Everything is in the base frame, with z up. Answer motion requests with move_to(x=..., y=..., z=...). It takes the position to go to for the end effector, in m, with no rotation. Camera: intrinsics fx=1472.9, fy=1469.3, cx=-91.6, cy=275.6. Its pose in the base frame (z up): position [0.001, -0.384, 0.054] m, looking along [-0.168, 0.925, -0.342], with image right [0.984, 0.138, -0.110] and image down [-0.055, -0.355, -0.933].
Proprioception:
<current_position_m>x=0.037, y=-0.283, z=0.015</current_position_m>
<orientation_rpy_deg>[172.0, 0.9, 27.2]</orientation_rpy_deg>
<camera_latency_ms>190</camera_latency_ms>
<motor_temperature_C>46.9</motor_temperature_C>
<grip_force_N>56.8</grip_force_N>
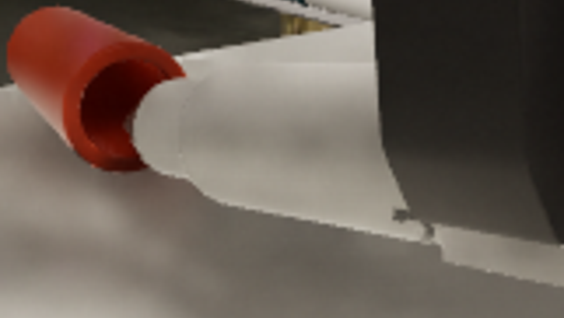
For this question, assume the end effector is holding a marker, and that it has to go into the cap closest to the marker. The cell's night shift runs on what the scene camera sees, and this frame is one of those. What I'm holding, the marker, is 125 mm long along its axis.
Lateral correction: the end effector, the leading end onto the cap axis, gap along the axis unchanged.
move_to(x=0.037, y=-0.283, z=0.016)
